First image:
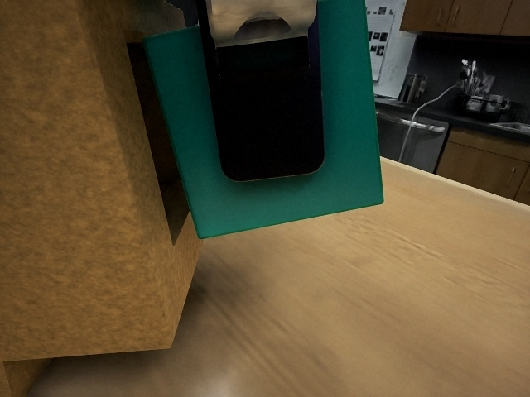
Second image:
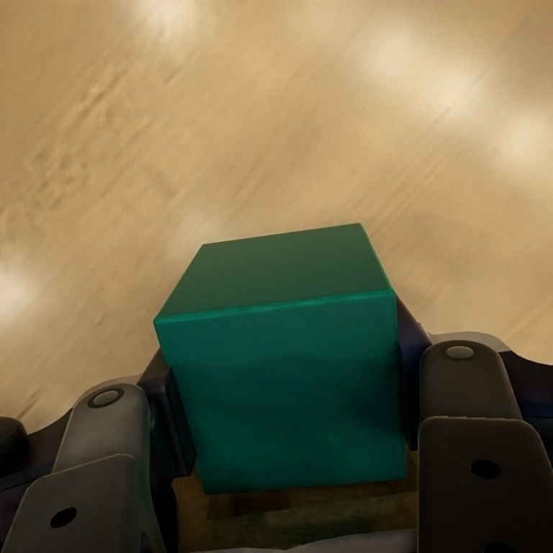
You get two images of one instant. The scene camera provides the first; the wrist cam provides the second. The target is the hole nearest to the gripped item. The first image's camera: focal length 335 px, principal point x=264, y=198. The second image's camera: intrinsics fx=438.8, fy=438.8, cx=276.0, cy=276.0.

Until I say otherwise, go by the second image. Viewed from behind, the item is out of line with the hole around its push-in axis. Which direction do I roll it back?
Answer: Counterclockwise

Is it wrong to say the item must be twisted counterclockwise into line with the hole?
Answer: No

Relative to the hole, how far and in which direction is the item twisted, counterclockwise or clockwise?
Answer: It's twisted 6° clockwise.

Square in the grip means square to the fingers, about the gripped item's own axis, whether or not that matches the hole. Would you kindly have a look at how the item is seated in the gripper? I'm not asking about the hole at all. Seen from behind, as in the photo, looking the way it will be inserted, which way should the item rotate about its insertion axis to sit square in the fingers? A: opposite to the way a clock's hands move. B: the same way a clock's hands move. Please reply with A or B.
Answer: A

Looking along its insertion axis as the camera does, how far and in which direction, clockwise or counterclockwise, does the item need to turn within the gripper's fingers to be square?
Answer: It needs to turn 2° counterclockwise in the fingers.

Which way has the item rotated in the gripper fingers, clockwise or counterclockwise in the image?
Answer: Clockwise

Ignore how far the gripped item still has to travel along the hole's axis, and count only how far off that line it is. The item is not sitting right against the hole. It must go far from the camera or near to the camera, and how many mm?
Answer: Near to the camera, by 2 mm.

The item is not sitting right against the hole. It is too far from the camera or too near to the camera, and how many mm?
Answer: Too far from the camera, by 2 mm.

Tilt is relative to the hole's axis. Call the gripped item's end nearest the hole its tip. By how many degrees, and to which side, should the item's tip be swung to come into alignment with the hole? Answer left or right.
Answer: 2 degrees, left

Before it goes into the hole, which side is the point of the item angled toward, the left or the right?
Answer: It's angled toward the right.

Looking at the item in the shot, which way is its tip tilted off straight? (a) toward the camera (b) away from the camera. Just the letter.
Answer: b
